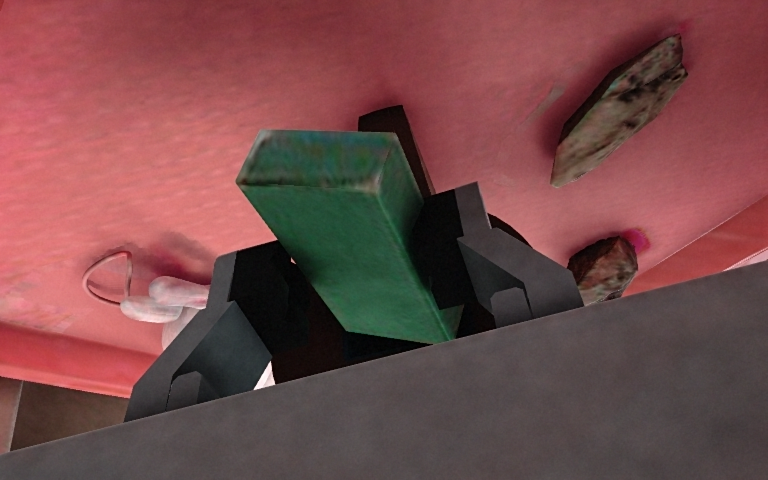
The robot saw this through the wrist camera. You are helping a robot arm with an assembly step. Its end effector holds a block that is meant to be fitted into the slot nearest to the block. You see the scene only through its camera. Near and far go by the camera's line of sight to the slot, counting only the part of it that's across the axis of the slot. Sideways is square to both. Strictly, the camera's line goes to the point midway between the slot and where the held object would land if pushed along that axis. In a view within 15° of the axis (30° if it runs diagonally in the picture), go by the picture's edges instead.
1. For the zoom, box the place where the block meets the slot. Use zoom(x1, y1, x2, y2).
zoom(270, 110, 600, 440)
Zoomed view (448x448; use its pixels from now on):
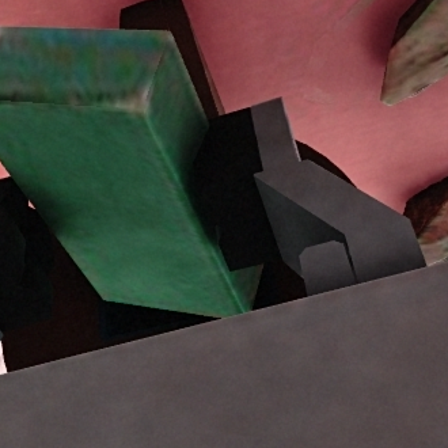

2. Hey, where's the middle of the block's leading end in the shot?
(183, 279)

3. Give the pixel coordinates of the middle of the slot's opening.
(183, 282)

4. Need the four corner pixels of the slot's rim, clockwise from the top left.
(102, 265), (258, 229), (271, 301), (106, 337)

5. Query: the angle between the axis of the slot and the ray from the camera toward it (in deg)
32

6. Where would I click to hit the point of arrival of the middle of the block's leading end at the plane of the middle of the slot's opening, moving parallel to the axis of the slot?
(184, 282)

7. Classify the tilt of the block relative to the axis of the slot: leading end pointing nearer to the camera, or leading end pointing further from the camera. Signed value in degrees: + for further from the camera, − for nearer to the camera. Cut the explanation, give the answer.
0

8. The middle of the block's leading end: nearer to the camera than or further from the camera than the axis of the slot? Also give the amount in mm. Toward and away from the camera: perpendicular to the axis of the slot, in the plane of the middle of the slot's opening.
0.1 mm nearer

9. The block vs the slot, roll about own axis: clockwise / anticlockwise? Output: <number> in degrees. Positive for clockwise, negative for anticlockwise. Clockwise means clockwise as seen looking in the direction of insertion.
22

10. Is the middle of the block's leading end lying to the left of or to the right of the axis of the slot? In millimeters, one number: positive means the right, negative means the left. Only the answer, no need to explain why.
0.3

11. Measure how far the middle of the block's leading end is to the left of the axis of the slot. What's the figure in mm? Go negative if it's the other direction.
-0.3

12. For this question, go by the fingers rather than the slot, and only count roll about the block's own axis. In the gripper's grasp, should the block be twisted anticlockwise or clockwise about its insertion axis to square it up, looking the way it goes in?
Anticlockwise

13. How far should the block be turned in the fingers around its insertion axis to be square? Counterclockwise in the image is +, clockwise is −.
24°
